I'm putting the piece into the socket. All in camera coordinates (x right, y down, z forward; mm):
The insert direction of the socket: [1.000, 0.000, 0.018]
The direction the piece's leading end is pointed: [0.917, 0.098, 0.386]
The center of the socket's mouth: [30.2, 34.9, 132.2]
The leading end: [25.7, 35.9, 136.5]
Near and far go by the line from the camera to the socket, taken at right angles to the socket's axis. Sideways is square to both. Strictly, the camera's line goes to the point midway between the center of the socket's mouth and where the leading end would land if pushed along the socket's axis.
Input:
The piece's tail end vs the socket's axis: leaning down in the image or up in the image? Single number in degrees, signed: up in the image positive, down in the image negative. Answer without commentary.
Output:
0
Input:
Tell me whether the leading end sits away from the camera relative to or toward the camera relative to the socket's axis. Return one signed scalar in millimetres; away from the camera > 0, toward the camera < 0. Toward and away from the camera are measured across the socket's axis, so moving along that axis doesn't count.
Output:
+4.6
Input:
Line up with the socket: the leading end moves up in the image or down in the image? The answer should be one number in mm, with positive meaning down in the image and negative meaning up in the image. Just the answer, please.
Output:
+0.1
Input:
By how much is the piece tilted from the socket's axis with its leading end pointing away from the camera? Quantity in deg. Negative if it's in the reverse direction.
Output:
+22
